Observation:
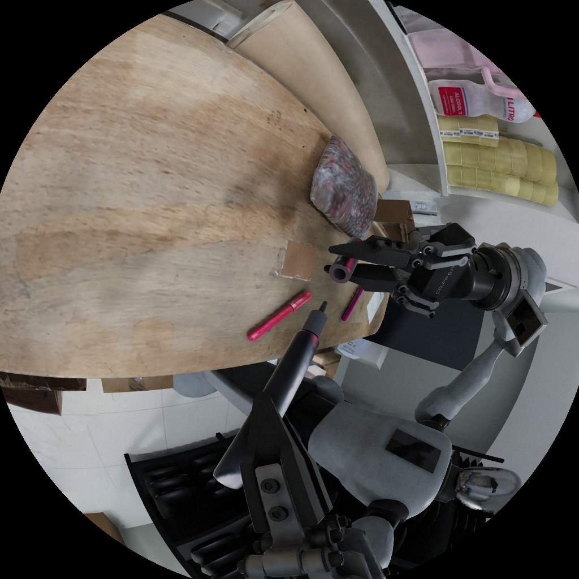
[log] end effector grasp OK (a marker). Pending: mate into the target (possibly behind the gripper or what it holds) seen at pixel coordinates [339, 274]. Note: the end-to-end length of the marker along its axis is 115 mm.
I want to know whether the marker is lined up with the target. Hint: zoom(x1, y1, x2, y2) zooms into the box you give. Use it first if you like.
zoom(280, 250, 390, 360)
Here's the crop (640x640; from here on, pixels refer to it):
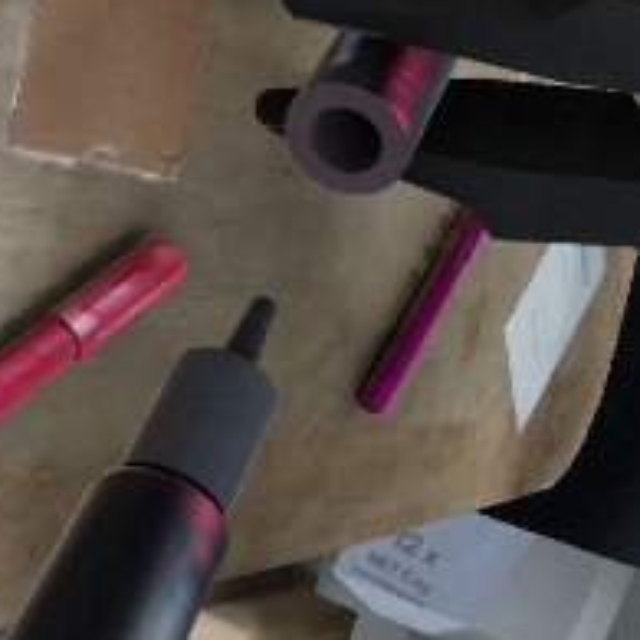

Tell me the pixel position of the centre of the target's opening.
[345, 140]

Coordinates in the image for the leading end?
[264, 303]

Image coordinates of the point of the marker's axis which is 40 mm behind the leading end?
[113, 608]

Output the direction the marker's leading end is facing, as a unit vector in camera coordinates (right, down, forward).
[0.44, -0.65, 0.62]

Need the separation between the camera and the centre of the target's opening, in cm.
14.3 cm

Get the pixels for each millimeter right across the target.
8.6

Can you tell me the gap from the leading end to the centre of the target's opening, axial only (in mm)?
21 mm

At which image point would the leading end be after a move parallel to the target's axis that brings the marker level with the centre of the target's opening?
[326, 197]

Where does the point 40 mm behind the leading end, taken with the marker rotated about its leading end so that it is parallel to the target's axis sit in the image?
[94, 583]

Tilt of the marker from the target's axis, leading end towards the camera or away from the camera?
towards

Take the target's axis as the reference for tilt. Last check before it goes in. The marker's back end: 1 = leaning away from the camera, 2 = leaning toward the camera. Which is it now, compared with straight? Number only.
1

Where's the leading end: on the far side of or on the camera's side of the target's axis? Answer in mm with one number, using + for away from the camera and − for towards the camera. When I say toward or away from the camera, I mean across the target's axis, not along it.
9

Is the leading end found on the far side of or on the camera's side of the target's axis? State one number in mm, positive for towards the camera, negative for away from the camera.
-9

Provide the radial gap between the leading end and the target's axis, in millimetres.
9 mm
